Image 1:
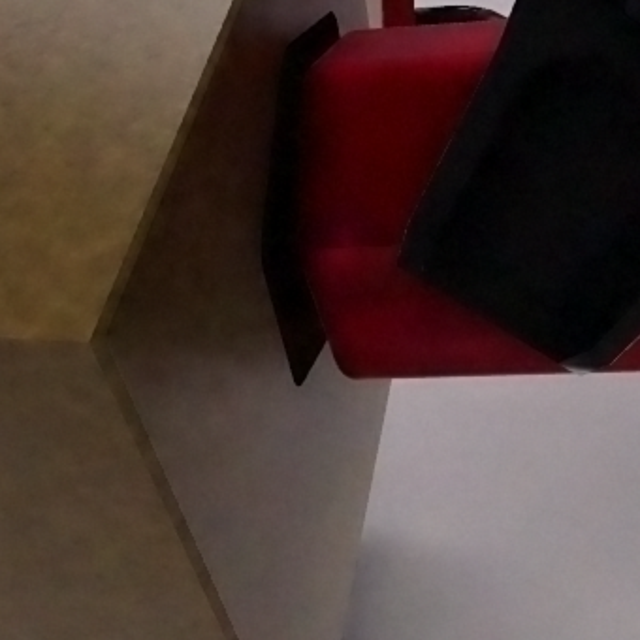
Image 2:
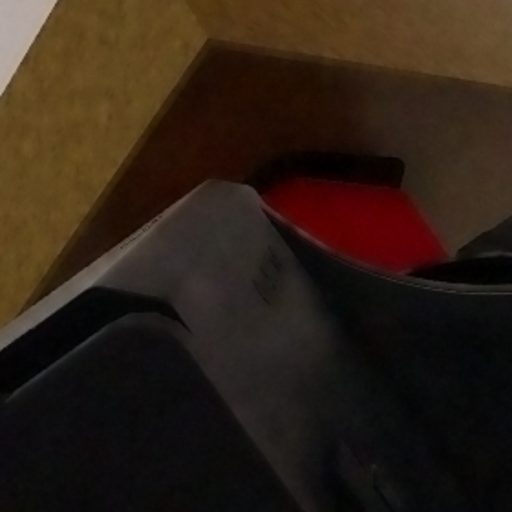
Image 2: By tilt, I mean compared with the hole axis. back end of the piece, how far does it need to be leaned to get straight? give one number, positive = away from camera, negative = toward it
+5°

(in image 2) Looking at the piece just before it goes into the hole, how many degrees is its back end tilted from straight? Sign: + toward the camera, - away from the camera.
+5°

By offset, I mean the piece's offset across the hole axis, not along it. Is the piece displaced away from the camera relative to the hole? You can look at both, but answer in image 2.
Yes

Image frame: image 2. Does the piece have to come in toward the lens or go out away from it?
in

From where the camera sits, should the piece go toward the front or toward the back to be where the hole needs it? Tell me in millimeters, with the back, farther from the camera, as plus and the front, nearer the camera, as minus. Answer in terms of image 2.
-0.8 mm
